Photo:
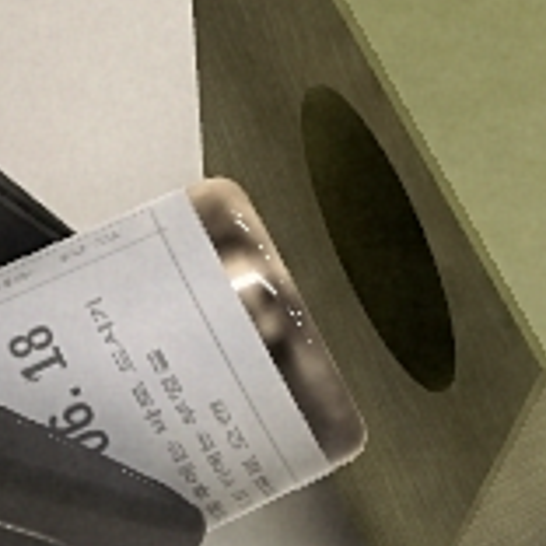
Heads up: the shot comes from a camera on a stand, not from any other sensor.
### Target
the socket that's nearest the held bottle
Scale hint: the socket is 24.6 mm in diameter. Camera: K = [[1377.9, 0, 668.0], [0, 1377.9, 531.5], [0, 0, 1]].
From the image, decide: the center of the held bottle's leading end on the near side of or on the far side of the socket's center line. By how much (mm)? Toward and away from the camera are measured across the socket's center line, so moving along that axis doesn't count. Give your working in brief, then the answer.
Leading end at (306, 311), socket at (376, 244)
Gap along the axis ≈ 6.2 mm
Pushed straight in, it lands at (378, 282)
Its miss has a component of 12.8 px to the far side
Scale that way ≈ 3.47 px/mm
Offset = 12.8 / 3.47 = 3.7 mm
Answer: 3.7 mm to the far side
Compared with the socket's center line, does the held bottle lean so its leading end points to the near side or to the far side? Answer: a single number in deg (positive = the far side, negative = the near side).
-11
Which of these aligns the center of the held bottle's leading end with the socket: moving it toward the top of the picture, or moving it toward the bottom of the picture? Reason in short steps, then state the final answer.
Leading end at (306, 311), socket at (376, 244)
Gap along the axis ≈ 6.2 mm
Pushed straight in, it lands at (378, 282)
Its miss has a component of 36.0 px toward the bottom of the picture
Scale that way ≈ 13.22 px/mm
Offset = 36.0 / 13.22 = 2.7 mm
Answer: up
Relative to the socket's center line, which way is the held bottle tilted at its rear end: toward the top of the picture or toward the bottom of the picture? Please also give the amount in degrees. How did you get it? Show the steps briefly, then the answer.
Leading end at (306, 311)
10 mm back along its center line: (186, 367)
If it were straight, that would be at (183, 360)
The difference has a component of 7.8 px toward the bottom of the picture
At about 13.57 px/mm, that's 7.8 / 13.57 = 0.6 mm
Its rear end leans asin(0.6 / 10) = 3° that way, so its leading end points toward the top of the picture
Answer: 3 degrees down
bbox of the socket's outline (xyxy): [301, 84, 455, 393]
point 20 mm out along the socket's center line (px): (123, 342)
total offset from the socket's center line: 4.6 mm
